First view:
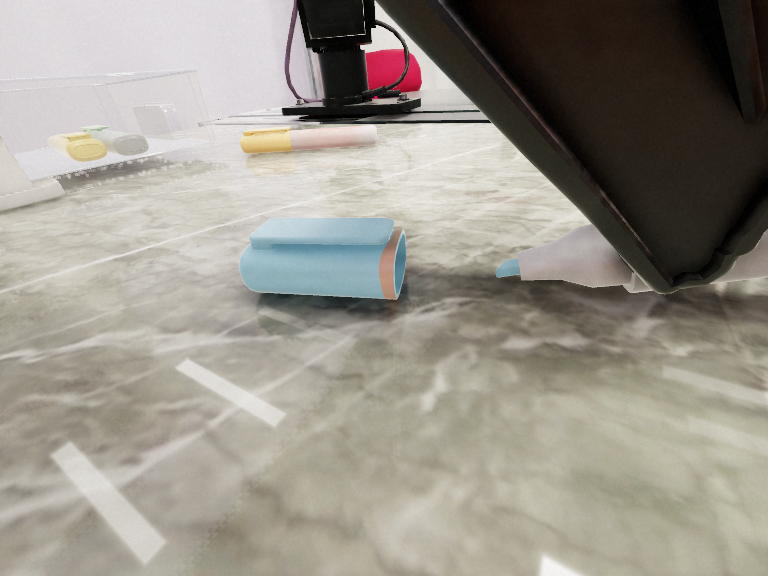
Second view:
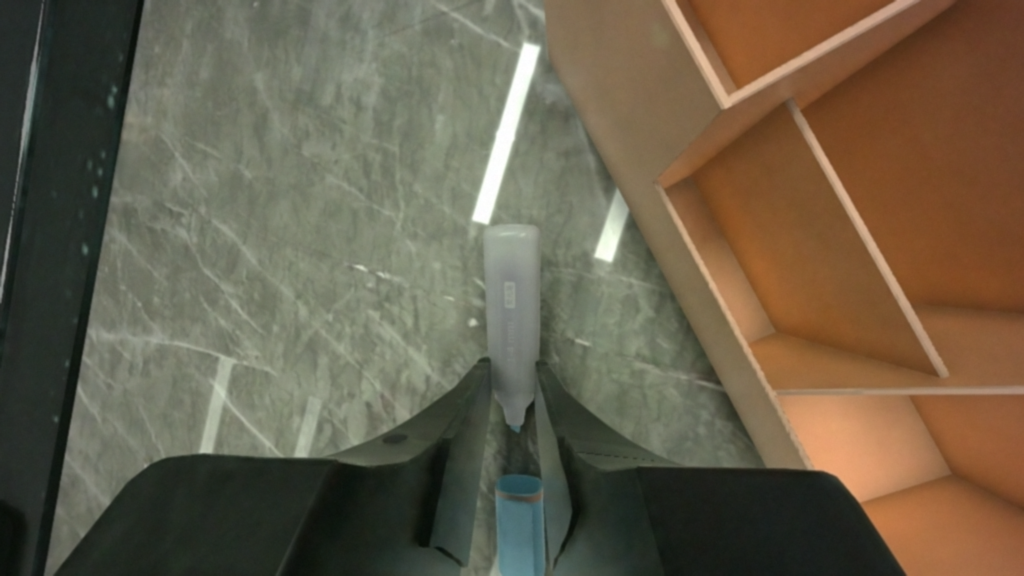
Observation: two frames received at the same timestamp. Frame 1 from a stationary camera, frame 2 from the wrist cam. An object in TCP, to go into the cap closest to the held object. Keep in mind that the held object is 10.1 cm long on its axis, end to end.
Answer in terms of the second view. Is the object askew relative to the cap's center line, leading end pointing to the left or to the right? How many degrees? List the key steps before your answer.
Leading end at (516,431)
50 mm back along its center line: (515,341)
If it were straight, that would be at (513,331)
The difference has a component of 1.9 px to the right
At about 2.12 px/mm, that's 1.9 / 2.12 = 0.9 mm
Its rear end leans asin(0.9 / 50) = 1° that way, so its leading end points to the left
So: 1° left
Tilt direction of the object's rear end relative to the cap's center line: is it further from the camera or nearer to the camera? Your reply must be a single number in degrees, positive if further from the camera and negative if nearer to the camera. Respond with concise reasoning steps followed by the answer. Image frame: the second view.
If it were straight, the object would be seen about 63° from end-on
It's seen about 47° from end-on
Its rear end leans 63 - 47 = 16° nearer to the camera, so its leading end points further from the camera
So: -16
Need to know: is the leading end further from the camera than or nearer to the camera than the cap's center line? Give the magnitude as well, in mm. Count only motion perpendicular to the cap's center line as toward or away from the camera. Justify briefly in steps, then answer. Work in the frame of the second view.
The second view: leading end at (516,431), cap at (519,484)
The first view: leading end at (495,271), cap at (400,262)
Let g be the gap along the axis, d the offset away from the second view's camera, and s the offset to the right in the second view
s ≈ -0.2 mm
In the second view it looks 22.5 mm out along the axis: 0.83 g + 0.56 d = 22.5
In the first view it looks 1.6 mm across the axis (down is positive): 0.77 d + 0.64 s = 1.6
Solving: g = 25.6 mm, d = 2.2 mm
So: 2.2 mm further
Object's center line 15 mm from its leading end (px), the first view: (557,262)
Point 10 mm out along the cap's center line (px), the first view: (436,263)
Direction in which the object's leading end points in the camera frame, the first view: [-0.91, 0.14, 0.39]
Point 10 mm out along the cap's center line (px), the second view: (518,464)
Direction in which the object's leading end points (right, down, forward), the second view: [0.02, 0.95, 0.31]
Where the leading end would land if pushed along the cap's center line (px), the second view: (518,481)
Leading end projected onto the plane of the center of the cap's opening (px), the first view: (401,268)
